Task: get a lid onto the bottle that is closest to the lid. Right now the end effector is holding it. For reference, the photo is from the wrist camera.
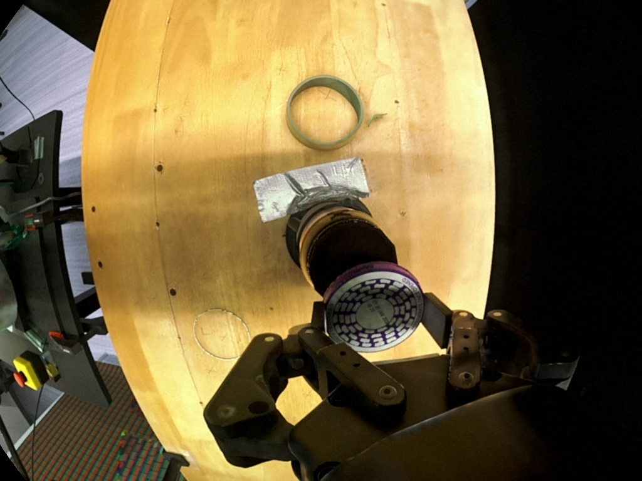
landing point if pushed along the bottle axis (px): (368, 301)
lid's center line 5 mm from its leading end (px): (374, 312)
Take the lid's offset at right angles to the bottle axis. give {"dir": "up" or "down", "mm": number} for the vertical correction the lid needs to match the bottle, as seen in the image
{"dir": "up", "mm": 24}
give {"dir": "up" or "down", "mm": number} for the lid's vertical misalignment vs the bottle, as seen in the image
{"dir": "down", "mm": 24}
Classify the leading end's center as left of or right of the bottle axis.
right
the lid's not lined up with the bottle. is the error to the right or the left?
to the right
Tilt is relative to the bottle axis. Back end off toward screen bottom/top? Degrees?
Toward screen bottom, 10.6°
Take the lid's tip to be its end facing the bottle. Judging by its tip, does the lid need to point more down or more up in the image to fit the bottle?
down
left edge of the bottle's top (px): (309, 269)
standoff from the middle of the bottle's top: 12 mm
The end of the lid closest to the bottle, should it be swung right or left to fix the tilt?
It should be swung left.
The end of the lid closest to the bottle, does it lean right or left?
It leans right.
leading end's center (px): (373, 308)
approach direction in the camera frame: [-0.07, -0.17, 0.98]
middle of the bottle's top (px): (355, 268)
